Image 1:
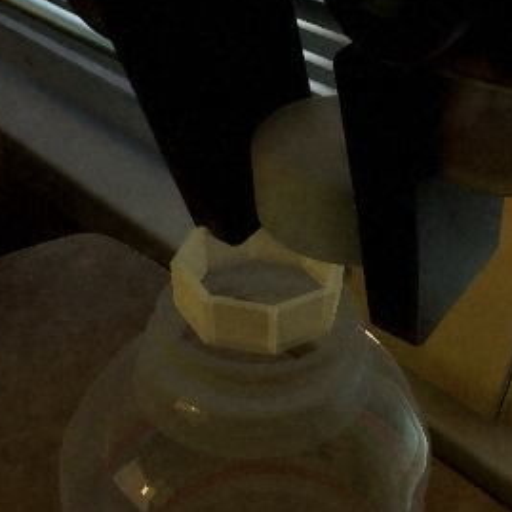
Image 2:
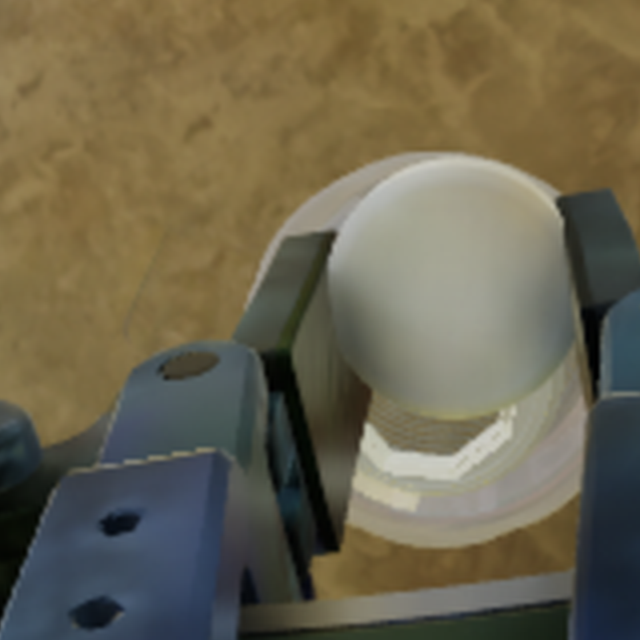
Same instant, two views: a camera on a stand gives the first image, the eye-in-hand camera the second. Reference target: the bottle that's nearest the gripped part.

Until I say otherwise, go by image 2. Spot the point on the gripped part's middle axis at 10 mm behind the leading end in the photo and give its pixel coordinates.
(454, 296)

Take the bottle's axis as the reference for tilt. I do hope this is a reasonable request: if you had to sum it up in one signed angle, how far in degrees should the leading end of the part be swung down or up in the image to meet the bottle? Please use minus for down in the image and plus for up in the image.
-7°

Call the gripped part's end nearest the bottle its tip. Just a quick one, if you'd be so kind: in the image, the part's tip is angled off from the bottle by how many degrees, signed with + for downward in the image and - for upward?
-7°

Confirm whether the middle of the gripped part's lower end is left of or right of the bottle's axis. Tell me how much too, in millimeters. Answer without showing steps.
3.7 mm right

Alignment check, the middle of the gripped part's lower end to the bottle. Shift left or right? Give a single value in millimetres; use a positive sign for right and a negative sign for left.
-3.7

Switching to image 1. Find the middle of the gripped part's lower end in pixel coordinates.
(359, 205)

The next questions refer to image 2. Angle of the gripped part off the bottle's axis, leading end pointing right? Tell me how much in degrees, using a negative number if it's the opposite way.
1

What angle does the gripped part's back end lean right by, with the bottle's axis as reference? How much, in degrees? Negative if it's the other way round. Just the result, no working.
-1

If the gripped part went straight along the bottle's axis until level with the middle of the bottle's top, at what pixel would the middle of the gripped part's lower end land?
(457, 277)

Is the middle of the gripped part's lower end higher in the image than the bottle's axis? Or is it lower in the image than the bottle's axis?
higher

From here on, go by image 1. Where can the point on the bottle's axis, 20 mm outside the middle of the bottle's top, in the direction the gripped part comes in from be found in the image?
(263, 116)

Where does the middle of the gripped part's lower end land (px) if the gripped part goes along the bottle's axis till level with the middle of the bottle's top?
(354, 241)

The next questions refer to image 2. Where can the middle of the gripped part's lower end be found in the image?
(457, 280)

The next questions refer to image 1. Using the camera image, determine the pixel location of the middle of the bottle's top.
(262, 258)

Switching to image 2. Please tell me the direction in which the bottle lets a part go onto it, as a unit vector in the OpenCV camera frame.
[-0.02, 0.02, 1.00]

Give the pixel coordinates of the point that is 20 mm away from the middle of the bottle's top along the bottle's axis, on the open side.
(419, 419)

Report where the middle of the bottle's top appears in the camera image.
(426, 391)

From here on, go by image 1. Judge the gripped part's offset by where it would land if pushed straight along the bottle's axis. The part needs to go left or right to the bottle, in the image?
Left

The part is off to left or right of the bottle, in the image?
Right

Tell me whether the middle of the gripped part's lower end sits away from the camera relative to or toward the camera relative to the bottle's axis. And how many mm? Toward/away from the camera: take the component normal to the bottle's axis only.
6.4 mm away

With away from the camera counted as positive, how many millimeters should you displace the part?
-6.4 mm

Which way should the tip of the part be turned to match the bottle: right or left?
Left

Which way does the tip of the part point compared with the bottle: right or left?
Right
